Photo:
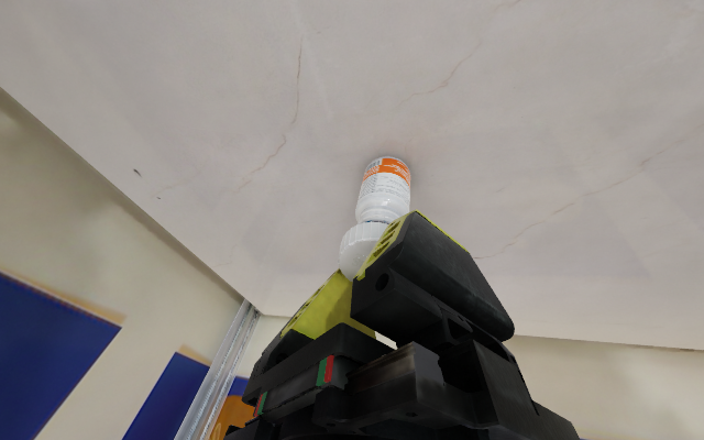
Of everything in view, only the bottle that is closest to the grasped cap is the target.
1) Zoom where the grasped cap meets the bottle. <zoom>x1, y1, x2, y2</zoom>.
<zoom>290, 130, 460, 300</zoom>
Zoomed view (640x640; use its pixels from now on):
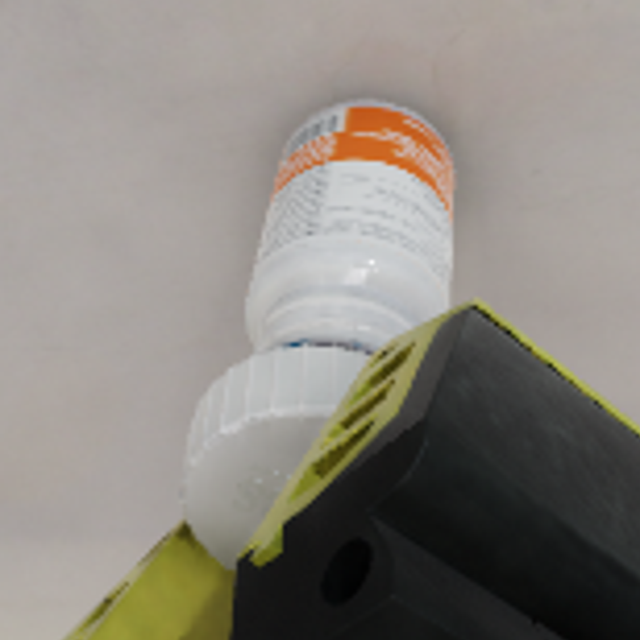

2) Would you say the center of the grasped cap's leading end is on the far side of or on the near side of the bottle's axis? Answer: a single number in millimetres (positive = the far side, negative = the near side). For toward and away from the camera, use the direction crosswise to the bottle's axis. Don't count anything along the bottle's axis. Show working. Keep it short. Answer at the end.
Leading end at [315, 444], bottle at [334, 401]
Gap along the axis ≈ 26.9 mm
Pushed straight on, it lands at [333, 328]
Its miss has a component of 71.6 px to the near side
Scale that way ≈ 3.37 px/mm
Offset = 71.6 / 3.37 = 21.2 mm
Answer: -21.2

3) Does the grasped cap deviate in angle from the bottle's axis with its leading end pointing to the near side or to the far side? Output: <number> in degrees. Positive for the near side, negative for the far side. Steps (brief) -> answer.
If it were straight, the grasped cap would be seen about 54° from end-on
It's seen about 43° from end-on
Its back end leans 54 - 43 = 11° to the near side, so its leading end points to the far side
Answer: -11

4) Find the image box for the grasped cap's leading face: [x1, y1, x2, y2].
[191, 343, 444, 530]

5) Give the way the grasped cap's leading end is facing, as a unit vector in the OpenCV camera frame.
[0.10, -0.59, 0.80]
